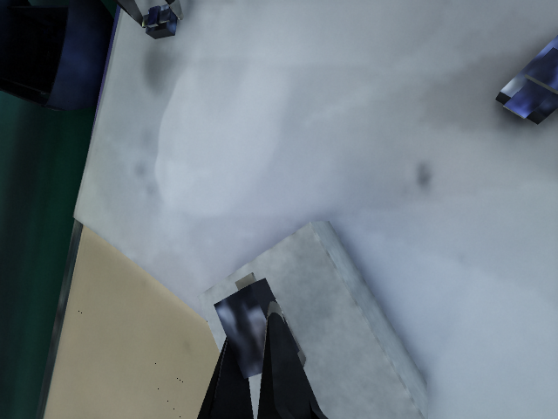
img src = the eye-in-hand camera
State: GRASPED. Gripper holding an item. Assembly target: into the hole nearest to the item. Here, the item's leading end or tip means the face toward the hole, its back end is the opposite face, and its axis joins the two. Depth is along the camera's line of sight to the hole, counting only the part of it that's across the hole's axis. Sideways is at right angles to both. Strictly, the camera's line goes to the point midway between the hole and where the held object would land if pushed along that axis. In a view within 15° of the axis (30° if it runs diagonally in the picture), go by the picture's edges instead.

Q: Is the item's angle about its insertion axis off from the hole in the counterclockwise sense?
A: No.
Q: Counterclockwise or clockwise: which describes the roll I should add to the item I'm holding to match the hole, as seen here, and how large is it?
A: Counterclockwise, 2°.
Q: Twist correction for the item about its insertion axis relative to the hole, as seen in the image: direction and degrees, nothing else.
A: counterclockwise 2°
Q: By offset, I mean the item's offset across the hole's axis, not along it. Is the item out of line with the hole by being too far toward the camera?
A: Yes
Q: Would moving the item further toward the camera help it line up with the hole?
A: No
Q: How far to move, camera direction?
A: 24.7 mm away from the camera.
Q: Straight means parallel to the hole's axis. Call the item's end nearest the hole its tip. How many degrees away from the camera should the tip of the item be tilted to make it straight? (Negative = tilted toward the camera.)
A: 3°
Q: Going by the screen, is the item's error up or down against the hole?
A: The error is up on the screen.
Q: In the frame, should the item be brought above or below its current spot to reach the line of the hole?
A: Below
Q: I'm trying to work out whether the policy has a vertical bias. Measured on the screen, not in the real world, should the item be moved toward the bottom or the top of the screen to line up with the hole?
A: Bottom
